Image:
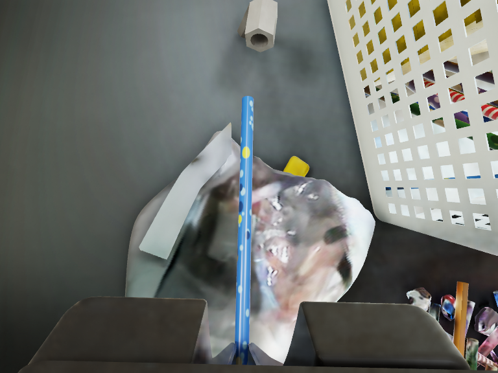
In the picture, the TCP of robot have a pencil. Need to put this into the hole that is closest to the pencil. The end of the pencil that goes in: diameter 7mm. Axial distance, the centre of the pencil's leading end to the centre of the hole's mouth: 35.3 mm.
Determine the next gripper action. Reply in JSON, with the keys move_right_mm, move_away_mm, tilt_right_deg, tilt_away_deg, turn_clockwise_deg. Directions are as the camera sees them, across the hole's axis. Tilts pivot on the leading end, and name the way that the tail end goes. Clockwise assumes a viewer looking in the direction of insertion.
{"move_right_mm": 1.9, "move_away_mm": -8.9, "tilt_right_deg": -6, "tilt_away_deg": -1, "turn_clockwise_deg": 0}

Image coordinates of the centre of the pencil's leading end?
x=247, y=99

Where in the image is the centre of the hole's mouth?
x=259, y=40

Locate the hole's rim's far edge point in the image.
x=258, y=47

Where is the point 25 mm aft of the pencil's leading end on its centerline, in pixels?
x=246, y=137

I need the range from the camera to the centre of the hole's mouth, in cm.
20.6 cm

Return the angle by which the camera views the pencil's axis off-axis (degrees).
58°

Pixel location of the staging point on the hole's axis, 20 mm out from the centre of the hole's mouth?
x=255, y=68

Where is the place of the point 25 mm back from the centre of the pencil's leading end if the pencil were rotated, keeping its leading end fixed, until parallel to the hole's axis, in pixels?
x=242, y=136

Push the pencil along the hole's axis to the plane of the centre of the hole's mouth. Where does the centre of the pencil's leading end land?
x=254, y=50

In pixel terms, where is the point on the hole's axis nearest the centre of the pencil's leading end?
x=252, y=90
